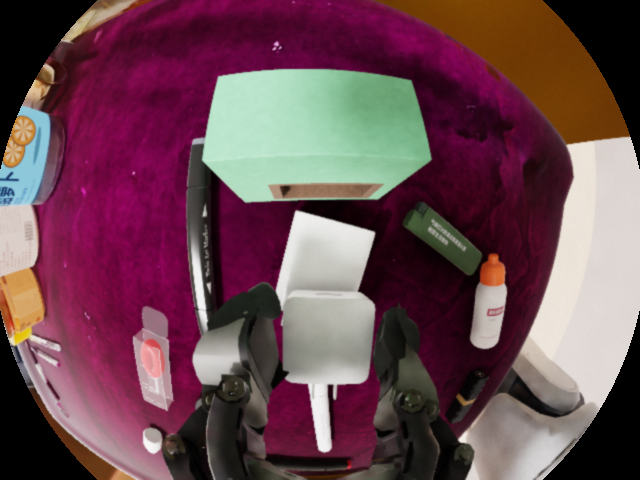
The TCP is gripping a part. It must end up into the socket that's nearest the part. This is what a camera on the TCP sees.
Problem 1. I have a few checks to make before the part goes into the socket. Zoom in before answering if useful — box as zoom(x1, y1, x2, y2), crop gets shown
zoom(190, 160, 510, 480)
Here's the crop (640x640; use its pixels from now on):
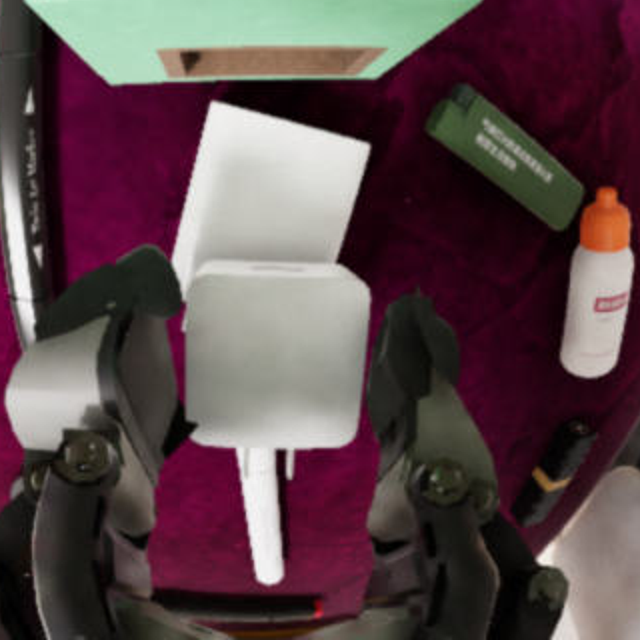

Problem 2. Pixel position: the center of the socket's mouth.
[269, 62]

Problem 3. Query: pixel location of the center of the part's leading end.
[278, 268]

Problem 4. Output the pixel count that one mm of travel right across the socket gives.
3.9

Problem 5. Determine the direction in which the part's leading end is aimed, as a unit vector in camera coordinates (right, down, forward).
[0.04, -1.00, 0.07]

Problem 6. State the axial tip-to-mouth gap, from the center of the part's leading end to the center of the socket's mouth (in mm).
53.0

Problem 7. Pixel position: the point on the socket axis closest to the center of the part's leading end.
[278, 269]

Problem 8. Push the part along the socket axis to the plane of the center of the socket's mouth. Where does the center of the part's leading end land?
[269, 64]

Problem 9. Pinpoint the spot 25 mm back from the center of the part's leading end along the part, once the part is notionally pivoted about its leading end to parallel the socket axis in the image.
[281, 359]

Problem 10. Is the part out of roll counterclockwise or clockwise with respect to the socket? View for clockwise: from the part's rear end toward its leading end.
Counterclockwise

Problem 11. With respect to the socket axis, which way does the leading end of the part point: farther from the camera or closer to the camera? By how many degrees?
0.3° farther

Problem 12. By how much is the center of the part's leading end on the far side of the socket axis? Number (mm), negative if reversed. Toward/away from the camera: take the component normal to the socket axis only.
1.8

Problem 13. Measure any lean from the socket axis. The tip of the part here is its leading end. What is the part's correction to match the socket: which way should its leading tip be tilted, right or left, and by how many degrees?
Left, 4.6 degrees

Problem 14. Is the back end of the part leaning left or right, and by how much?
Left, 4.6°

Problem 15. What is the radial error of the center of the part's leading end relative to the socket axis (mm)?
1.8
